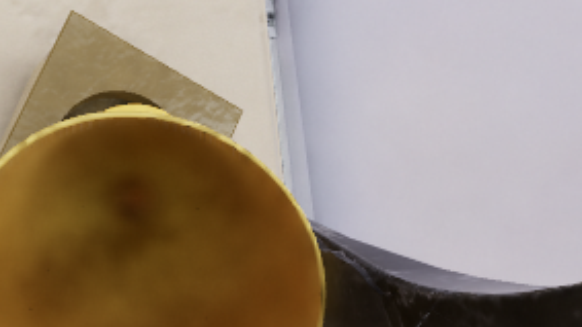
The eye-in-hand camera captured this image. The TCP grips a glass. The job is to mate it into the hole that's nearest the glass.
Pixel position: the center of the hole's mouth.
(119, 161)
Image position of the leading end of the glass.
(134, 174)
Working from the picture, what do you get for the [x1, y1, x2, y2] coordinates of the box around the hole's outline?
[49, 90, 185, 229]
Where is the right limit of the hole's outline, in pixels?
(185, 161)
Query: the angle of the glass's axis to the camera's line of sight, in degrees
10
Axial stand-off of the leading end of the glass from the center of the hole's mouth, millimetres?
Unclear when looking along the axis: about 0 to 23 mm. A look from the side would help.
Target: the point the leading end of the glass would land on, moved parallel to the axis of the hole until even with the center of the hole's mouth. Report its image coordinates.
(129, 175)
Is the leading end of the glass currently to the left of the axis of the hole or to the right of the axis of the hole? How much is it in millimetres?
6.0 mm right
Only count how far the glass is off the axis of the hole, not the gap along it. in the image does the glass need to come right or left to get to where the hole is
left
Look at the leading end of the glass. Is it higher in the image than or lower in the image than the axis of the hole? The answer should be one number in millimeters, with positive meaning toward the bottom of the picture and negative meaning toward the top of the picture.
8.1
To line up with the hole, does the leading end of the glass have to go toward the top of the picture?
Yes
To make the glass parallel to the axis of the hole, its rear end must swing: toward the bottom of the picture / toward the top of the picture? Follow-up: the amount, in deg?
11° up
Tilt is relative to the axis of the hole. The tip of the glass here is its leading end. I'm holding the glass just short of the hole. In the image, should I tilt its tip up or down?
Down
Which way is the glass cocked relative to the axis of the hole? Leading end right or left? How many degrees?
11° right
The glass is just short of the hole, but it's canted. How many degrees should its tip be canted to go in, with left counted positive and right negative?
+11°
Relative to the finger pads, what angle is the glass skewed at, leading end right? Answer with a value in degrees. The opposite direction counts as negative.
-1
